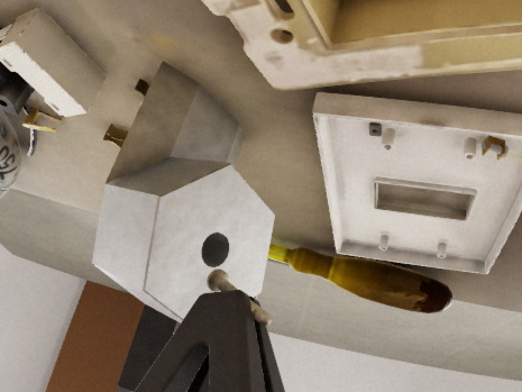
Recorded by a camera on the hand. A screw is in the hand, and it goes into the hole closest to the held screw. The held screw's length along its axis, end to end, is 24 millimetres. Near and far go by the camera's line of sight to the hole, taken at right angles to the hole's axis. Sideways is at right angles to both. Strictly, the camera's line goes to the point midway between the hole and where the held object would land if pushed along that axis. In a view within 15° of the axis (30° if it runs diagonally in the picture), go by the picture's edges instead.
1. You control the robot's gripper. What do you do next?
Tilt the screw's back end 13° up in the image, pivoting on its leading end. Move the screw 7.6 mm up in the image and 7.2 mm away from the camera. Then slide it straight in.

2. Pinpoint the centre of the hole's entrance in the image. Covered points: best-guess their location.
(215, 249)

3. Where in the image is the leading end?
(214, 278)

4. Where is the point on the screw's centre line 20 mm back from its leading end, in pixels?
(257, 313)

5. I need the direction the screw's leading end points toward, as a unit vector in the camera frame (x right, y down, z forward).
[-0.57, -0.28, 0.77]

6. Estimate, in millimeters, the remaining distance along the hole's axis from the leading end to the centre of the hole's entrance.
11.9 mm

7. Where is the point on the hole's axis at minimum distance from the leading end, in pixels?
(241, 258)

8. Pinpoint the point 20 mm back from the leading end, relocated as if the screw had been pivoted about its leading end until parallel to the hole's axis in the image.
(266, 296)

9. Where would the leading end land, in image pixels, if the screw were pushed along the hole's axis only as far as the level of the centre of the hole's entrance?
(189, 268)
